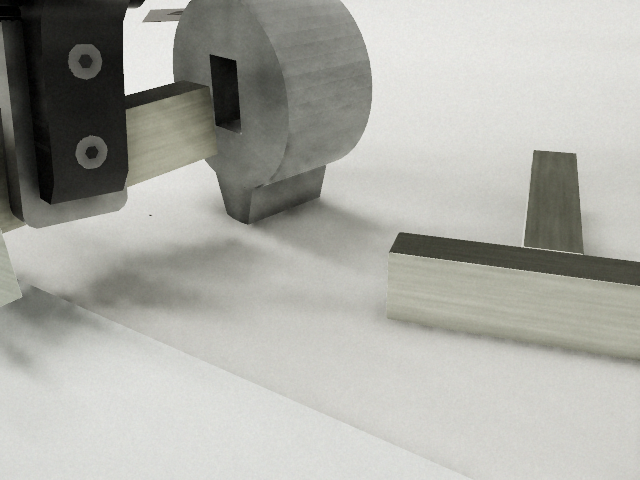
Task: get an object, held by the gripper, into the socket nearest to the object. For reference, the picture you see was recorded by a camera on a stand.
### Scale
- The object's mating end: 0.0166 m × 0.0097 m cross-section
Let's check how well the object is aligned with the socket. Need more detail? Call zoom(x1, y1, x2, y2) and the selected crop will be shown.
zoom(100, 0, 290, 190)
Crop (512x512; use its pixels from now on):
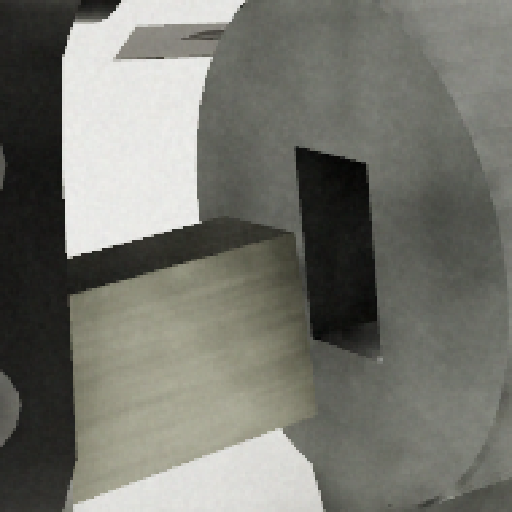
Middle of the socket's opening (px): (338, 254)
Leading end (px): (274, 315)
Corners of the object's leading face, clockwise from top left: (228, 214), (297, 231), (319, 414), (253, 391)
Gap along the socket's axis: 7.3 mm
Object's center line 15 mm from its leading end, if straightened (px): (124, 351)
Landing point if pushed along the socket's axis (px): (341, 298)
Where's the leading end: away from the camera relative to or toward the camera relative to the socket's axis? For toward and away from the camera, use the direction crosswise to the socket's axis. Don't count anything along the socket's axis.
Away
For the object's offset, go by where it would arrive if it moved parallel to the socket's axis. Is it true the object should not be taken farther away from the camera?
Yes
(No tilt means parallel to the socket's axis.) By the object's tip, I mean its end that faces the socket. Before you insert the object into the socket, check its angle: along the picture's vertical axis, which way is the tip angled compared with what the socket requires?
Up
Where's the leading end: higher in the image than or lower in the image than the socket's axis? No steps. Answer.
Lower
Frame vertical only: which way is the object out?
Toward the bottom
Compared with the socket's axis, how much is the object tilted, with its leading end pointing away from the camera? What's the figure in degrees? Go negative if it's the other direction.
3.0
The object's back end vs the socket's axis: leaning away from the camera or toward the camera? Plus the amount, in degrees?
3.0° toward
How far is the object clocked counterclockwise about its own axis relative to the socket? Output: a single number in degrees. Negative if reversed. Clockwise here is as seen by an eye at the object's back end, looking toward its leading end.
0.2
